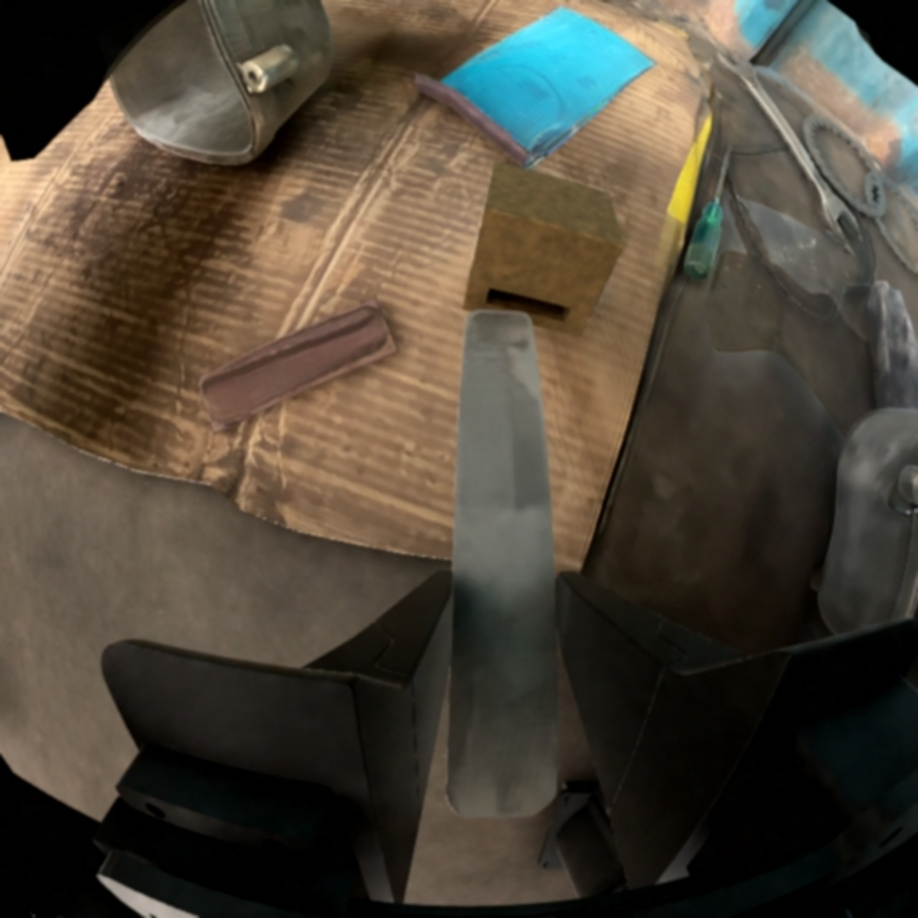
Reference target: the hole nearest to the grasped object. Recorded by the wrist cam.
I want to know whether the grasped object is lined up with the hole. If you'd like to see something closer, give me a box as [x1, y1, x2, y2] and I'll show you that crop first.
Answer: [350, 260, 680, 590]
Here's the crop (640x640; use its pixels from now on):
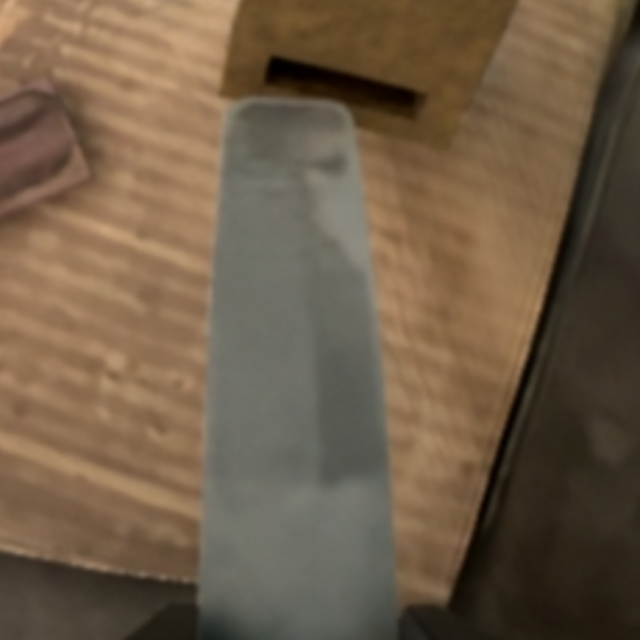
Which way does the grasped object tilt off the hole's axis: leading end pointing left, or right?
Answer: Left
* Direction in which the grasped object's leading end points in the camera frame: [0.03, -0.88, 0.47]
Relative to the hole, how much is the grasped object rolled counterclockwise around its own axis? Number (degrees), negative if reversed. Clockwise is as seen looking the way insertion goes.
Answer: +8
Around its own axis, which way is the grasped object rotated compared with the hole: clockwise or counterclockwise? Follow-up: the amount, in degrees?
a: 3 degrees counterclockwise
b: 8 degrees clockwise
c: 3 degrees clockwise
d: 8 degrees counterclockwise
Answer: d
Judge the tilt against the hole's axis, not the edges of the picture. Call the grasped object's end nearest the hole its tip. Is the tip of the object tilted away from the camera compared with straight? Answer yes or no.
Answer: no
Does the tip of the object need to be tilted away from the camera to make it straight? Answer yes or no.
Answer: yes
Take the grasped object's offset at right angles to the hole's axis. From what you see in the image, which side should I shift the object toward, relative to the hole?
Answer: The right
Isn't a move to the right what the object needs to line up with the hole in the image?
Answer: Yes
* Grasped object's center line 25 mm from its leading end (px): (293, 206)
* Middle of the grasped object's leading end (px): (289, 100)
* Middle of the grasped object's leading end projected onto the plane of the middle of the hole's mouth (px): (291, 87)
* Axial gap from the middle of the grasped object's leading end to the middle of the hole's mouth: 4 mm
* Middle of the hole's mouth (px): (345, 88)
